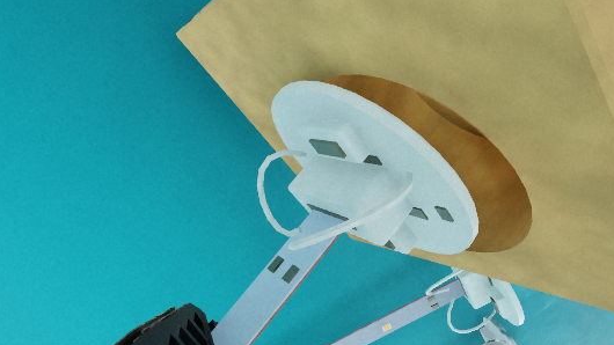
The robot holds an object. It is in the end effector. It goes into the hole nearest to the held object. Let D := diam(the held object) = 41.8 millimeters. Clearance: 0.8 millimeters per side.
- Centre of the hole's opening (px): (404,172)
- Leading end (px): (369,168)
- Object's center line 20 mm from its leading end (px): (299,254)
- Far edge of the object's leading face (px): (349,198)
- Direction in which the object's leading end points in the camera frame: [0.64, -0.75, 0.19]
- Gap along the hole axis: 3 mm
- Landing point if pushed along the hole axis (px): (379,155)
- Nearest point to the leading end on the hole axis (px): (394,185)
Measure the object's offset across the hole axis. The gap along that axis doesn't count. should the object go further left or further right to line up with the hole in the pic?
further right
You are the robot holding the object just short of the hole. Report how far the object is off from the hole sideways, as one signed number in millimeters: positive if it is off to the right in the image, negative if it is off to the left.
-5 mm
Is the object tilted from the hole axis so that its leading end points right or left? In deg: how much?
0°
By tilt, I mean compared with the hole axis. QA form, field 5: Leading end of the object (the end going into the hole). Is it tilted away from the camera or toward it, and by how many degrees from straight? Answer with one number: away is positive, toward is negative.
-3°
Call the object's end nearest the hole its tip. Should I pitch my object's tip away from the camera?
Yes.
